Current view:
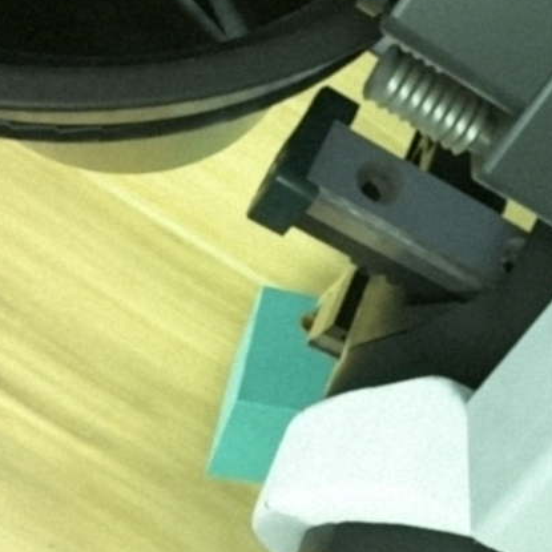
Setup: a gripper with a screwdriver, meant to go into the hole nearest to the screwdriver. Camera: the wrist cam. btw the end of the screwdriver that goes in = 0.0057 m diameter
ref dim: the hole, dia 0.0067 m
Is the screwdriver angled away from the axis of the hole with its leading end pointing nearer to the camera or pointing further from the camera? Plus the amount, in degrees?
Unclear from this view: somewhere between 3° nearer and 27° further. I'd look again from closer, or from another side.
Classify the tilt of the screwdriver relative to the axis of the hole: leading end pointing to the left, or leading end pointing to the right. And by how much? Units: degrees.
Hard to tell from this view: probably between 26° left and 4° right. I'd look again from closer, or from another side.
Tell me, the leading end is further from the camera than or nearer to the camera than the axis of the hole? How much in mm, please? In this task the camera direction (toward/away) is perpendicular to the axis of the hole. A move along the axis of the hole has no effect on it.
0 mm
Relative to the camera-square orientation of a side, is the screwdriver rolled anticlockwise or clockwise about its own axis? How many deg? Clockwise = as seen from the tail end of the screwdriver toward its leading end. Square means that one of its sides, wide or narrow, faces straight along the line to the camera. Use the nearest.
Anticlockwise, 25°
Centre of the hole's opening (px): [312, 323]
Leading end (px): [314, 314]
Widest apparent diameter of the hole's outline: 22 px
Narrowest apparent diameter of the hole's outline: 18 px
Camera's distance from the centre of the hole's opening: 27.8 cm
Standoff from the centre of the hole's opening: 4 mm
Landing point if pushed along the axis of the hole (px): [311, 321]
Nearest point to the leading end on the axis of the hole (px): [315, 316]
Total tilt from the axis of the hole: 13°
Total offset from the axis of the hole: 1 mm
